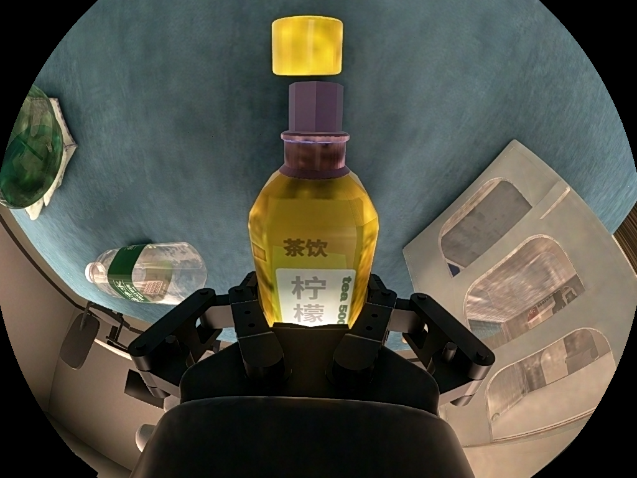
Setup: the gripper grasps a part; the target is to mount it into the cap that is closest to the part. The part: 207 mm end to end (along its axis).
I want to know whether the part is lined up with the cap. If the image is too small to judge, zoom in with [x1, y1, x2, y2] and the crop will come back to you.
[220, 40, 450, 270]
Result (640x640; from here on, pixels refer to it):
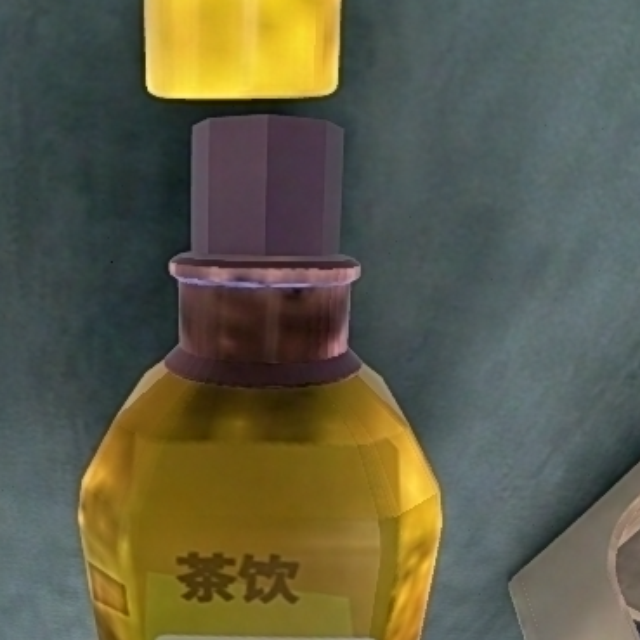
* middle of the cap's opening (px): [241, 91]
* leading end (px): [268, 124]
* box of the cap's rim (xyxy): [160, 85, 324, 98]
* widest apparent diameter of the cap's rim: 164 px
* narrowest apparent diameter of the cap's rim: 13 px
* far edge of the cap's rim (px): [243, 85]
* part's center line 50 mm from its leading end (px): [262, 406]
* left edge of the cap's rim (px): [159, 94]
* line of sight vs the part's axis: 83°
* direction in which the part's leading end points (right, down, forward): [0.02, -0.85, -0.53]
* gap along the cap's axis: 5.8 mm
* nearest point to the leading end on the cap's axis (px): [241, 124]
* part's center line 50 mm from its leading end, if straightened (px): [264, 377]
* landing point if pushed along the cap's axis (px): [268, 91]
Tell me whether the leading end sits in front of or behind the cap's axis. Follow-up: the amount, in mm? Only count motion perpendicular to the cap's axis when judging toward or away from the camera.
Can't tell exactly from this view: probably between 8.0 mm in front and 6.0 mm behind. A closer look or another angle would help.
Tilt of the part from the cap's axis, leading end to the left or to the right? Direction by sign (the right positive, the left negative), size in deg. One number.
1
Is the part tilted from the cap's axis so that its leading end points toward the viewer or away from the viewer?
away
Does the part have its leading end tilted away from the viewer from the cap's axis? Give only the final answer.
yes
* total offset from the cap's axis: 4.2 mm
